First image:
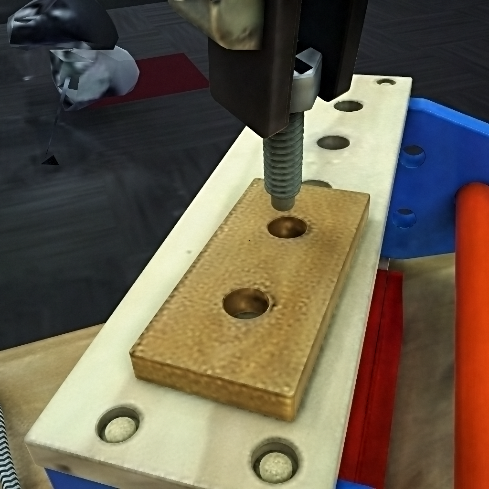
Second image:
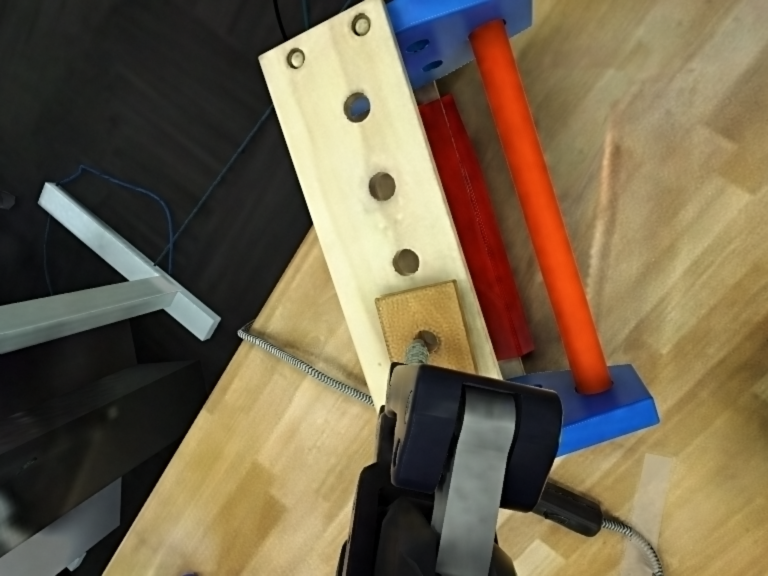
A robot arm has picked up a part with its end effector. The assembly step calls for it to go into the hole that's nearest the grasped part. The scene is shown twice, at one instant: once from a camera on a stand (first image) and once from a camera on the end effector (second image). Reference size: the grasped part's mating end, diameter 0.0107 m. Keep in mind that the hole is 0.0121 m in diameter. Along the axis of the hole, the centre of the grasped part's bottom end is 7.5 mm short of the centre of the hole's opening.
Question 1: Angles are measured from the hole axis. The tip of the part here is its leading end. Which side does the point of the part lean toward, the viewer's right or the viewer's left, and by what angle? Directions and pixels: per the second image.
The viewer's left, 9°

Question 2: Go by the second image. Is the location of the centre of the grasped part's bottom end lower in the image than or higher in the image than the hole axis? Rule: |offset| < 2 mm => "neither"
neither

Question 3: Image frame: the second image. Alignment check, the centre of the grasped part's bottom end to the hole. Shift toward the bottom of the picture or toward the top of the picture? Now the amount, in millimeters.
Down, 0.8 mm

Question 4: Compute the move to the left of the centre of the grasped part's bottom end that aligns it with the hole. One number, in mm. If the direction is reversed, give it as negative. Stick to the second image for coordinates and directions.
-1.9

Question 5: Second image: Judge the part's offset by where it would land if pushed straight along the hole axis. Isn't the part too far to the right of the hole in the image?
No

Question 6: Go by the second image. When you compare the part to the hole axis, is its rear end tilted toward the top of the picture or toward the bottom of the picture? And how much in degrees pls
Down, 13°
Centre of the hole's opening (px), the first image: [287, 226]
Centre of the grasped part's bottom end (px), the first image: [282, 203]
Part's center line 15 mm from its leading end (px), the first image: [283, 167]
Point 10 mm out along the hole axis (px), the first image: [286, 199]
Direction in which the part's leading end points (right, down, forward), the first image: [0.05, 0.61, 0.79]
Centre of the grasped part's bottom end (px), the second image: [418, 345]
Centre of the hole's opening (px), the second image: [425, 342]
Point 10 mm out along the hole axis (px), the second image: [421, 348]
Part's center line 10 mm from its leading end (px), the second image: [417, 356]
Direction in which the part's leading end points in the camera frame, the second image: [0.13, -0.39, 0.91]
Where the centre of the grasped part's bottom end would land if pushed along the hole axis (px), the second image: [421, 340]
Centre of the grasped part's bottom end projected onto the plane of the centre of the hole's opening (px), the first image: [283, 223]

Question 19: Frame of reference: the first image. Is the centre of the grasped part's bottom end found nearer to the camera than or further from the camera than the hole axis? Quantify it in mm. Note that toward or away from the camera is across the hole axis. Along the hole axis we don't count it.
Further, 1.7 mm

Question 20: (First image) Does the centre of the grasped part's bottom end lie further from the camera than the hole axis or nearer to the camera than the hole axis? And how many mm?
Further, 1.7 mm

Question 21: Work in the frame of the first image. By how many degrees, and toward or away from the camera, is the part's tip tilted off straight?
16 degrees, away from the camera.

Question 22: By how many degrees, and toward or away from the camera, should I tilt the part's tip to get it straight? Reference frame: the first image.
16 degrees, toward the camera.
